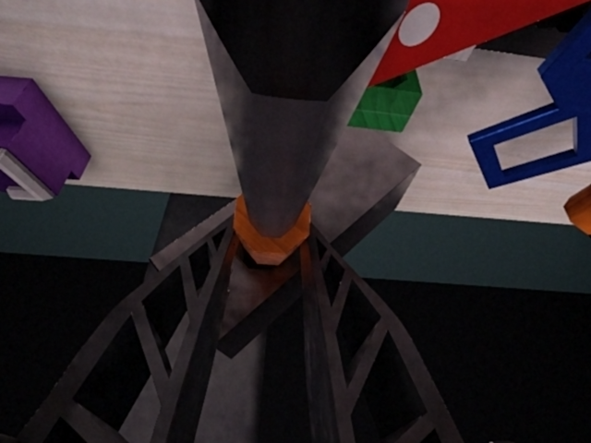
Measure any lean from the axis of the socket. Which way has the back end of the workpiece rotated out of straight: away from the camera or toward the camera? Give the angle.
Toward the camera, 19°

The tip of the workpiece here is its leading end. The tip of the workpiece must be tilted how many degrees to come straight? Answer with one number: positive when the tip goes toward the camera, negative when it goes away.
+19°

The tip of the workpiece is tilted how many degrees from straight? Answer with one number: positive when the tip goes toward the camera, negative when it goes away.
-19°

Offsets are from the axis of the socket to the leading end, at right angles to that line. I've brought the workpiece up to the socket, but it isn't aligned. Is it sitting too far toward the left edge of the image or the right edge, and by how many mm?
The right edge, 3 mm
